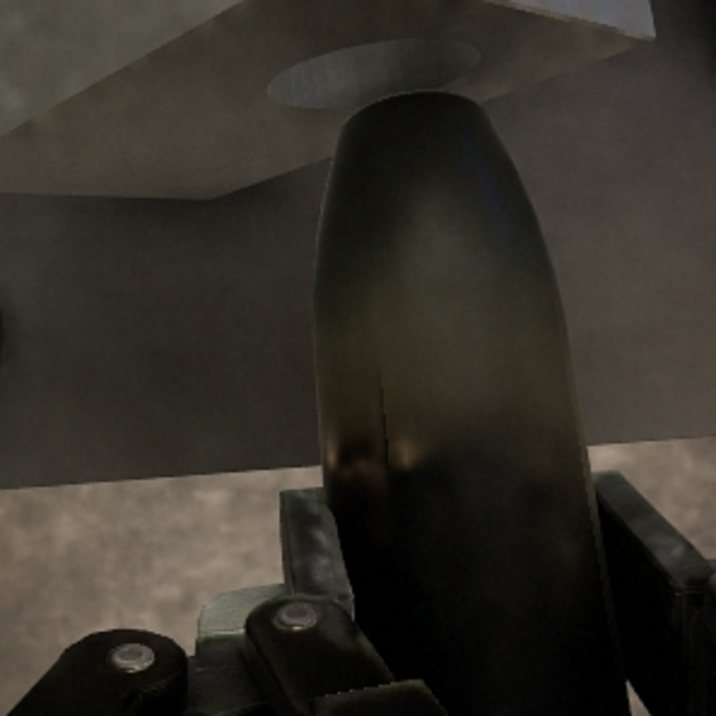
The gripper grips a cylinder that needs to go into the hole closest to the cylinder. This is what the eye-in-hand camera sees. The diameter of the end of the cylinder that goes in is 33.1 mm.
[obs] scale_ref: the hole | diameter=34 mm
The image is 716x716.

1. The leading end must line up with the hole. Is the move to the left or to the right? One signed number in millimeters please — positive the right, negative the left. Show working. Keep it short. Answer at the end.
Leading end at (411, 123), hole at (372, 76)
Gap along the axis ≈ 6.4 mm
Pushed straight in, it lands at (406, 86)
Its miss has a component of 32.0 px to the right
Scale that way ≈ 6.18 px/mm
Offset = 32.0 / 6.18 = 5.2 mm
Final answer: -5.2

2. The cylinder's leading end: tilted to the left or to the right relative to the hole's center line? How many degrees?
2° right

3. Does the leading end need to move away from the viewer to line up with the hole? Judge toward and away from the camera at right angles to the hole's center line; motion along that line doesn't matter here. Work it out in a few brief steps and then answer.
Leading end at (411, 123), hole at (372, 76)
Gap along the axis ≈ 6.4 mm
Pushed straight in, it lands at (406, 86)
Its miss has a component of 15.8 px away from the viewer
Scale that way ≈ 1.66 px/mm
Offset = 15.8 / 1.66 = 9.5 mm
Final answer: No

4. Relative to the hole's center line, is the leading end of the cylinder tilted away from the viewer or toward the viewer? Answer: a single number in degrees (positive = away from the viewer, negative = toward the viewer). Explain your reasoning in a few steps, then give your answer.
If it were straight, the cylinder would be seen about 77° from end-on
It's seen about 62° from end-on
Its tail end leans 77 - 62 = 15° toward the viewer, so its leading end points away from the viewer
Final answer: 15
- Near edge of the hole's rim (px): (366, 44)
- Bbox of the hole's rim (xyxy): [266, 38, 480, 108]
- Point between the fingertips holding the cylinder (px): (445, 538)
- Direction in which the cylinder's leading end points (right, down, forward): [-0.05, -0.94, 0.34]
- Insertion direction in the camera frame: [-0.13, -0.99, 0.11]
